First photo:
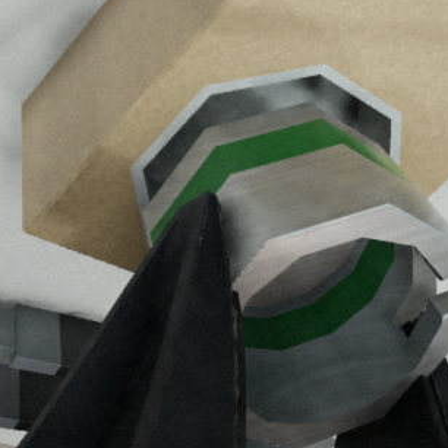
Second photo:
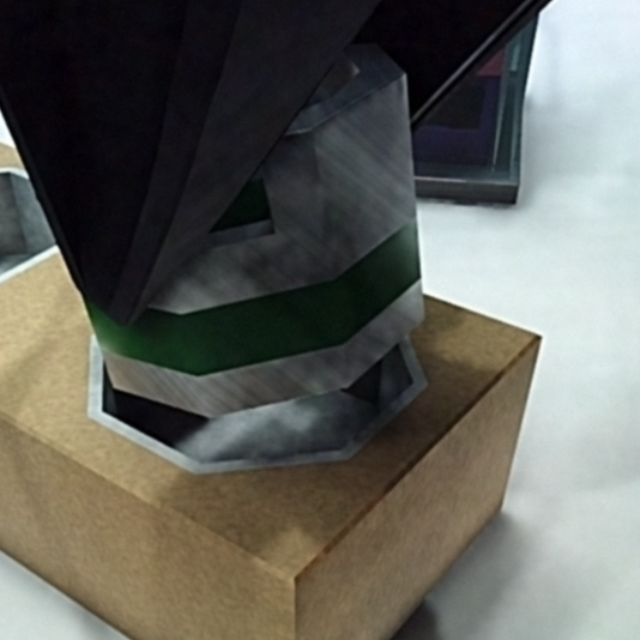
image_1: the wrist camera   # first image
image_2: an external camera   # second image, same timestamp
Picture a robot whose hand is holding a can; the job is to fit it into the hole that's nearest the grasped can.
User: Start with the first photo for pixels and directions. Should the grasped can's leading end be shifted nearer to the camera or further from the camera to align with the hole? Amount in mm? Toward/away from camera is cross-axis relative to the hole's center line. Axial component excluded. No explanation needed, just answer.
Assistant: Nearer, 0.8 mm
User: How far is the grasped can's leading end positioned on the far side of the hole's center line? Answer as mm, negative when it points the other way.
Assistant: 0.8
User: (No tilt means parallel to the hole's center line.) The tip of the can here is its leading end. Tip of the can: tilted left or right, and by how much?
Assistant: Left by 8°
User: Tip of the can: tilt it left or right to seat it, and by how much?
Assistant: Right by 8°
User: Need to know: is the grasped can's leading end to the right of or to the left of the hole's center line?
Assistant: Left
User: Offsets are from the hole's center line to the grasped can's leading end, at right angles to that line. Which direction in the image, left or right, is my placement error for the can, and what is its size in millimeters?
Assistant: Left, 2.5 mm
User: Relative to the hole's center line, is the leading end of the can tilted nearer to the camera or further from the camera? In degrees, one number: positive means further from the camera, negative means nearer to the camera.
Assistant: 7
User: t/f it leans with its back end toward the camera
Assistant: true
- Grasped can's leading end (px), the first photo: x=270, y=217
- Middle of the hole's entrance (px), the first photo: x=273, y=181
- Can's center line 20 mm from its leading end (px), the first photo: x=313, y=291
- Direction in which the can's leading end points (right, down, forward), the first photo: [-0.34, -0.46, 0.82]
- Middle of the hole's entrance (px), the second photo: x=252, y=359
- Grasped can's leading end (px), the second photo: x=261, y=325
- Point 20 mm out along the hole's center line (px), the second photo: x=247, y=230
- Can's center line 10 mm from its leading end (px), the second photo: x=247, y=257
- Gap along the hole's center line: 7.1 mm
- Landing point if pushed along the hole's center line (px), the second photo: x=262, y=368
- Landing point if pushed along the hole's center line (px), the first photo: x=261, y=189
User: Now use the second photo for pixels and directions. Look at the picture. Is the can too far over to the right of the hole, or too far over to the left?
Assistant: right
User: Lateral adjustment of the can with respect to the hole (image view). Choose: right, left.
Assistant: Left
